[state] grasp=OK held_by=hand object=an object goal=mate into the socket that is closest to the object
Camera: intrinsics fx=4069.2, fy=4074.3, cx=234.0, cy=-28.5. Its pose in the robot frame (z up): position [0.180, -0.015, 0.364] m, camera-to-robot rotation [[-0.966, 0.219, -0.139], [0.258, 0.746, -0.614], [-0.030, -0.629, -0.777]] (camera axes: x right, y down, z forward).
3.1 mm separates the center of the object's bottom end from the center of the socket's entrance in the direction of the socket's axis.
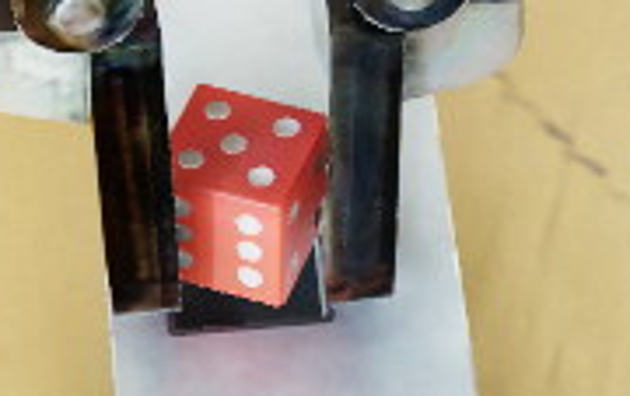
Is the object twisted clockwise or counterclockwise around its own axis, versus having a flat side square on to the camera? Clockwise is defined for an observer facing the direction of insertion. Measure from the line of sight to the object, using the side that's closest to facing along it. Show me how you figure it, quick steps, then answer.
Across its lower end, its midline runs from [174, 226] to [306, 261]
Square to the camera, that would run from [169, 244] to [311, 242]
So it's rolled about 21° clockwise
Answer: Clockwise

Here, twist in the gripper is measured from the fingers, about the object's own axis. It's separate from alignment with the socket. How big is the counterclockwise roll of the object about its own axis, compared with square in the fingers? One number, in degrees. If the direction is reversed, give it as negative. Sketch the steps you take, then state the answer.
Across its lower end, its midline runs from [174, 226] to [306, 261]
Square in the fingers, that would run from [170, 248] to [310, 238]
So it's rolled about 26° clockwise
Answer: -26

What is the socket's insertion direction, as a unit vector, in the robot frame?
[0.00, 0.00, -1.00]

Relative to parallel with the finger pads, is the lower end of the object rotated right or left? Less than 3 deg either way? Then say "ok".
ok

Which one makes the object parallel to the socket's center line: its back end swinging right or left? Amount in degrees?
1 deg left

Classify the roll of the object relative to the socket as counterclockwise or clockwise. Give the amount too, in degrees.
25 deg clockwise

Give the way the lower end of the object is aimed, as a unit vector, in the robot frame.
[0.06, 0.14, -0.99]

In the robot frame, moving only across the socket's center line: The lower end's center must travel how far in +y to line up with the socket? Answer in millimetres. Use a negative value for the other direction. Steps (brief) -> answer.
Move right ≈ 0.3 mm, along [-0.98, 0.22, 0.00]
Move away from the camera ≈ 0.0 mm, along [-0.22, -0.98, 0.00]
y: 0.3 × 0.22 + 0.0 × -0.98 = 0.1 mm
Answer: 0.1

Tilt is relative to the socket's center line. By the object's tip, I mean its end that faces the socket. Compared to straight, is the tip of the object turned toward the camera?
Yes

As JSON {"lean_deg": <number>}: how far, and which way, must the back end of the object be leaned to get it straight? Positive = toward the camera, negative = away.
{"lean_deg": 9}
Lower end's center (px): [240, 243]
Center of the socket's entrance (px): [244, 260]
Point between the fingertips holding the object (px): [243, 235]
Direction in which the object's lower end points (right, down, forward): [0.01, 0.74, 0.67]
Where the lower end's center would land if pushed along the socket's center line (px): [241, 261]
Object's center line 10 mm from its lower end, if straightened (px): [237, 185]
